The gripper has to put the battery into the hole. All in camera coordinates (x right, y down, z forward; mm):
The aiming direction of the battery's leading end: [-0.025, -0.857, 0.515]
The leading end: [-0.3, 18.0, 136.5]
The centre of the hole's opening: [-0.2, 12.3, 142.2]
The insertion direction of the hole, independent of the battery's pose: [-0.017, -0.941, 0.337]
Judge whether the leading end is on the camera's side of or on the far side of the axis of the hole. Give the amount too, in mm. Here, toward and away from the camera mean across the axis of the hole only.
camera's side, 4 mm

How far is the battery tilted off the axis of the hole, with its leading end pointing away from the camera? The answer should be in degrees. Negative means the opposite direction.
11

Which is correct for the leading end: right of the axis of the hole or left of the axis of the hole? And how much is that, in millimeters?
0 mm

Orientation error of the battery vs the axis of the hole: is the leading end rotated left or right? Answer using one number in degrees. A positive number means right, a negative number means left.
0
